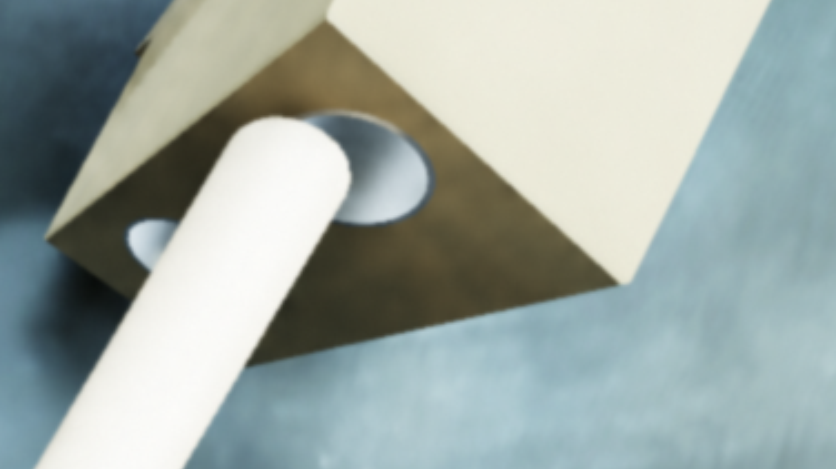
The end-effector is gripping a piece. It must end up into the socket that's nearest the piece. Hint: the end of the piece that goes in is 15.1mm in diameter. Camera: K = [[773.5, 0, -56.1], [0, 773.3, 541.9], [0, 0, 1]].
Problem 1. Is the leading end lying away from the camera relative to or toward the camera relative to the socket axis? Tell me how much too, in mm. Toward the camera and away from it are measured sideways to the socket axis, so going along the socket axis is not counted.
Toward, 2.5 mm

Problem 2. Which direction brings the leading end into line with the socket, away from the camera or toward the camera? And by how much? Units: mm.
Away, 2.5 mm

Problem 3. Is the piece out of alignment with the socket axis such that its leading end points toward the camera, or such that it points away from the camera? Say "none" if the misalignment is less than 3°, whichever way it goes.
Toward

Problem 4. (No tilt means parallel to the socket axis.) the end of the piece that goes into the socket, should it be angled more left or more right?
left

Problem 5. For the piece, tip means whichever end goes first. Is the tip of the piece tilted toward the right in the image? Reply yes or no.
yes

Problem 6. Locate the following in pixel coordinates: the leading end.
x=295, y=152

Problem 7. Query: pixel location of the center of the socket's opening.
x=344, y=173

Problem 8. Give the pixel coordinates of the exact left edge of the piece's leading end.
x=239, y=129

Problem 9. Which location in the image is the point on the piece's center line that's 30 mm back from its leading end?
x=166, y=376

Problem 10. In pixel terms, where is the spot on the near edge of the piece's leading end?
x=312, y=114

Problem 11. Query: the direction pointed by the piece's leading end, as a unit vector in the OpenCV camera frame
[0.50, -0.87, -0.02]

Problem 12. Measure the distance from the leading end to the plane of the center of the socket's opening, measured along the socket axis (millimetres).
1.5 mm

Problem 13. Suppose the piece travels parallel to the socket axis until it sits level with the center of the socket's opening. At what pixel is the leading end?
x=301, y=141

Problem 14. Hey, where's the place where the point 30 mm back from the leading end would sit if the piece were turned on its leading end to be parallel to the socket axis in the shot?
x=177, y=375
